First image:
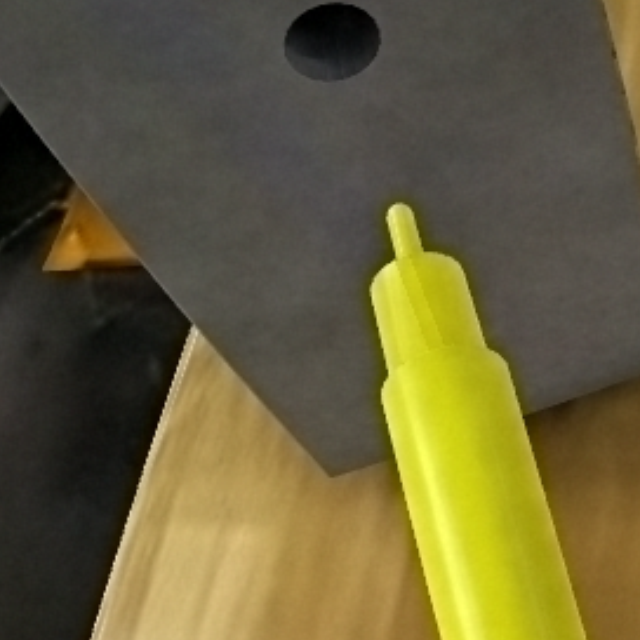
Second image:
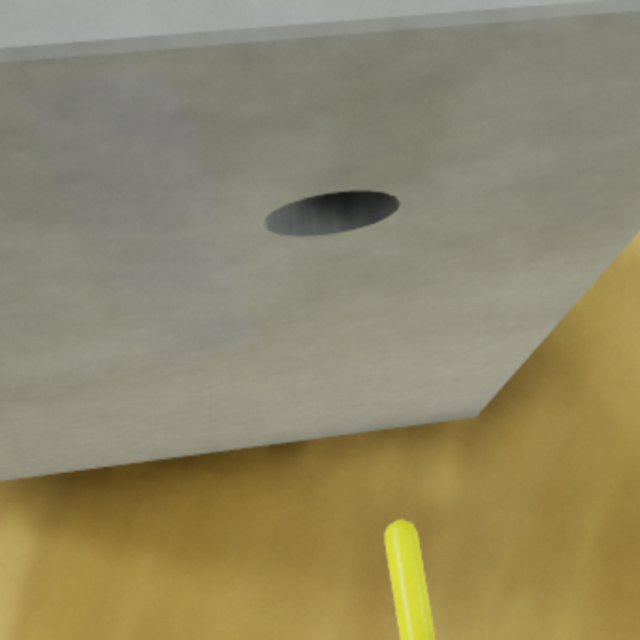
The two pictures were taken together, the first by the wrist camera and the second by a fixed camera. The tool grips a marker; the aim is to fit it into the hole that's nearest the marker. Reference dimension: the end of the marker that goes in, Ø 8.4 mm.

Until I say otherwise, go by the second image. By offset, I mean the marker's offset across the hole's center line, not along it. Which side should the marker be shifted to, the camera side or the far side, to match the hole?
The camera side, 4.2 mm.
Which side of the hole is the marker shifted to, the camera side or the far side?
The far side, 4.2 mm.
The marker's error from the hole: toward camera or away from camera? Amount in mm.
Away from camera, 4.2 mm.
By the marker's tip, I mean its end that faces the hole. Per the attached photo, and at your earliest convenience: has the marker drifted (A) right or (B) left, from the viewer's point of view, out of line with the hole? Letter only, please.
A
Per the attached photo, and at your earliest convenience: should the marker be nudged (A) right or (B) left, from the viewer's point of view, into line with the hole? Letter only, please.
B
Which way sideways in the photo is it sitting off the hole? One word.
right
